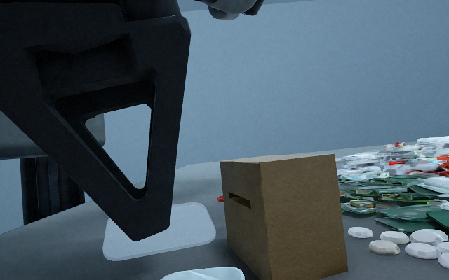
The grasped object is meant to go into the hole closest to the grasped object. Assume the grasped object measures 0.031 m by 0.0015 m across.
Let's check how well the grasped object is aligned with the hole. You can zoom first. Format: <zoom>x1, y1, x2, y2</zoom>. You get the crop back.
<zoom>50, 30, 300, 280</zoom>
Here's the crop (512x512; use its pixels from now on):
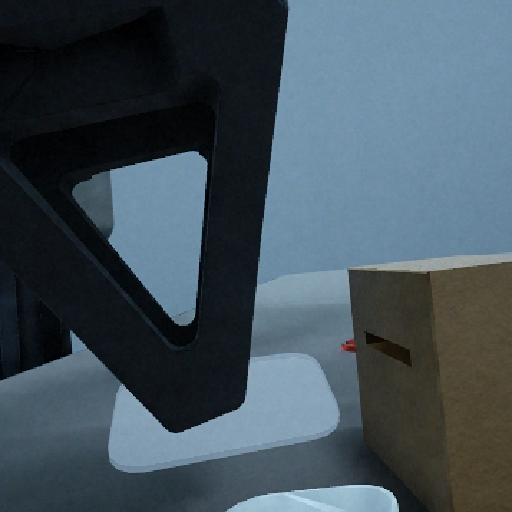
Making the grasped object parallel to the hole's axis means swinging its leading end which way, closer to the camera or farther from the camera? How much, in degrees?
1° closer
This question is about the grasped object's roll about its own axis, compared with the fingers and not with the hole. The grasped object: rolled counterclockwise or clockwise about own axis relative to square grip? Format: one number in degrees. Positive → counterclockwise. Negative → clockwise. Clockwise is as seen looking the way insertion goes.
-22
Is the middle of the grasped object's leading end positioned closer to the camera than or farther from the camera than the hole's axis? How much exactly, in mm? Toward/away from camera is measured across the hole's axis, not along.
3.1 mm closer
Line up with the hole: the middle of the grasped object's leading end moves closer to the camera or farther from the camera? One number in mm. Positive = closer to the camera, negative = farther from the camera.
-3.1
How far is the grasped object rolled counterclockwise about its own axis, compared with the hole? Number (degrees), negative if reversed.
-23
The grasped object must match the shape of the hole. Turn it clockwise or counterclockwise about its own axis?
counterclockwise
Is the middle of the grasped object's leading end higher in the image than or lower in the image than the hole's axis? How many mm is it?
7.2 mm lower
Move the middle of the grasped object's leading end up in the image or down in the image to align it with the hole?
up
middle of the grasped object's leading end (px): [328, 386]
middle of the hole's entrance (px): [385, 346]
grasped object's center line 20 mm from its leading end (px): [243, 400]
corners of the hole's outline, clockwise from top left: [364, 330], [409, 349], [411, 367], [366, 344]
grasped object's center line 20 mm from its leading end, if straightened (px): [243, 402]
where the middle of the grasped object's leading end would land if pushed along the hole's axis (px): [394, 375]
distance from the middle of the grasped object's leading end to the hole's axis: 7.8 mm
